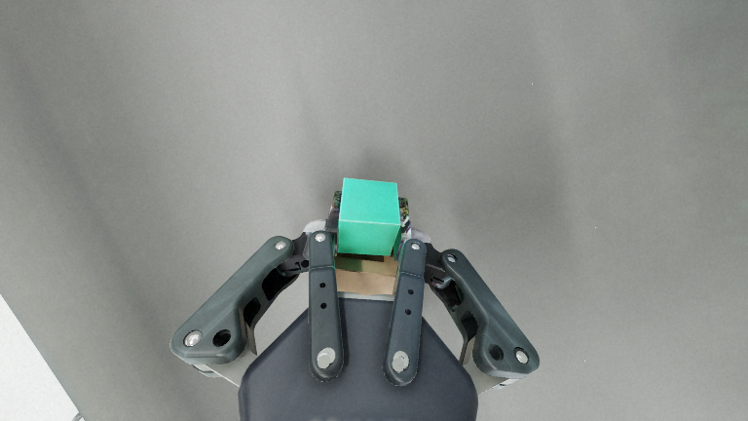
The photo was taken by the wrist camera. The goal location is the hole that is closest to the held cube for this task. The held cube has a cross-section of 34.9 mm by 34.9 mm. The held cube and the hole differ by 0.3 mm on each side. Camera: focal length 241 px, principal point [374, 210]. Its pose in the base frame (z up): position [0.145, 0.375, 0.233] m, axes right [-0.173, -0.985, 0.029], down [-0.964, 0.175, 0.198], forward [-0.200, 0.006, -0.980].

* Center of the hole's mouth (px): [363, 239]
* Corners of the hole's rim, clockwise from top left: [342, 218], [388, 224], [387, 262], [334, 256]
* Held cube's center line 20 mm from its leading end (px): [367, 215]
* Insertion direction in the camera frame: [-0.14, 0.73, 0.67]
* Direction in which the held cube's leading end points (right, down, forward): [-0.13, 0.64, 0.75]
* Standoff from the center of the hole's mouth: 4.3 mm
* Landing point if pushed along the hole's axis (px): [363, 236]

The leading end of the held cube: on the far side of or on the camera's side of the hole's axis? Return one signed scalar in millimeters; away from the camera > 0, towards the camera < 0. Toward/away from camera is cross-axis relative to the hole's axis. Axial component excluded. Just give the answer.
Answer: 2.1

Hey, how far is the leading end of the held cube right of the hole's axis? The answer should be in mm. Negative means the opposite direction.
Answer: 0.1

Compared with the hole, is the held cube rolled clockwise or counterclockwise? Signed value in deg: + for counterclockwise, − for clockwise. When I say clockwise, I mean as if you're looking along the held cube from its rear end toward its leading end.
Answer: 3.9

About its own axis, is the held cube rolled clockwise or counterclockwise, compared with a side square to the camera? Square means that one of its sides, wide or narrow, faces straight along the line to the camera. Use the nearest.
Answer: Counterclockwise

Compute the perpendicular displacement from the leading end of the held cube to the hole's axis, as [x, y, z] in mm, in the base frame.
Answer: [-1.0, 0.5, 1.8]

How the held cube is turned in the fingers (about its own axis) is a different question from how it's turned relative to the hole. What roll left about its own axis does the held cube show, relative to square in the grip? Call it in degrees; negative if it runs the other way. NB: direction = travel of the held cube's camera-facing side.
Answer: -1.7

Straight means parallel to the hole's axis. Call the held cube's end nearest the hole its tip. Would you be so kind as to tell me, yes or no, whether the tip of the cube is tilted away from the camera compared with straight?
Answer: Yes

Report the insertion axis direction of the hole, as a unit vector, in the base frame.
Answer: [-0.81, 0.27, -0.52]

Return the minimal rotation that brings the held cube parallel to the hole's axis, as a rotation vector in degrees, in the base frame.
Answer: [2, 6, 0]
